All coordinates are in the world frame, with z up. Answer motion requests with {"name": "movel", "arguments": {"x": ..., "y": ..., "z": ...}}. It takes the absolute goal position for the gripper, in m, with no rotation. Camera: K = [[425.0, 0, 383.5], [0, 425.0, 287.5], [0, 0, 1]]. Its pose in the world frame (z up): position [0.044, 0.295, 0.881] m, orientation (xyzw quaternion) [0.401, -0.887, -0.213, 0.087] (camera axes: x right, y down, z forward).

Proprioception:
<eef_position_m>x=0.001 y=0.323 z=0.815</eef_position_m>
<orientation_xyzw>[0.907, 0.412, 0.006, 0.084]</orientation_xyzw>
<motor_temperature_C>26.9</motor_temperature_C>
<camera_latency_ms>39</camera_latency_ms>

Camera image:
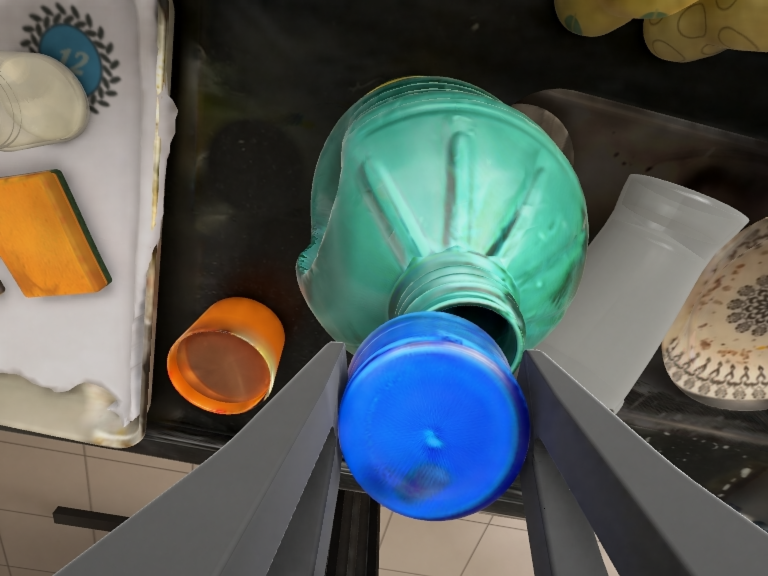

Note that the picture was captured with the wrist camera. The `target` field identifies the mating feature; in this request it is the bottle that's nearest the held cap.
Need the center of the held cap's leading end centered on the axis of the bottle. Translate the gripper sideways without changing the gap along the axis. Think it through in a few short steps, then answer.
Now at x=0.001 y=0.323 z=0.815
Move by x=-0.003 y=-0.009 z=0.000
x: 0.001 - 0.003 = -0.002
y: 0.323 - 0.009 = 0.314
z: 0.815 + 0.000 = 0.815
So: {"name": "movel", "arguments": {"x": -0.002, "y": 0.314, "z": 0.815}}
